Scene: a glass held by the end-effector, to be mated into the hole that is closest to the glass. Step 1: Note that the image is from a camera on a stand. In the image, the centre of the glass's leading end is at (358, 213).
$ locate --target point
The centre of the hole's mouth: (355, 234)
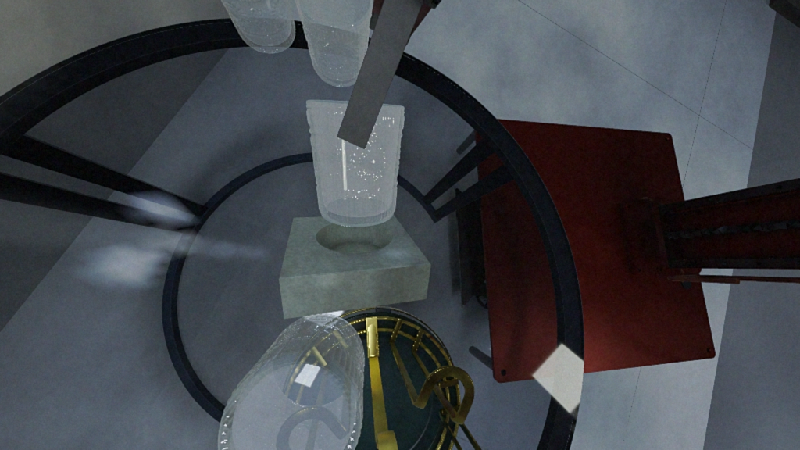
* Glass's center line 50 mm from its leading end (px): (357, 160)
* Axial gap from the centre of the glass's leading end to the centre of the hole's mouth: 21 mm
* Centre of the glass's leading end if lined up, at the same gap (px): (355, 214)
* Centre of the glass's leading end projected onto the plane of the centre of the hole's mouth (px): (357, 233)
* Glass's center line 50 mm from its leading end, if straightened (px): (358, 160)
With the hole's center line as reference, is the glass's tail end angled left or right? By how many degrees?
Left, 1 degree
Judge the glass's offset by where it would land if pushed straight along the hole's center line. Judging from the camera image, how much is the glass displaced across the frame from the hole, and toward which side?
2 mm toward the right
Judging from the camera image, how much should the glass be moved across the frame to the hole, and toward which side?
2 mm toward the left
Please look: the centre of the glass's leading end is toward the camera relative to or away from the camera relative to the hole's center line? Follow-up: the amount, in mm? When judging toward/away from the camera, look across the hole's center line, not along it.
Can't tell exactly from this view: probably between 1 mm away and 11 mm away. I'd look again from closer, or from another side.
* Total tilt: 1 degree
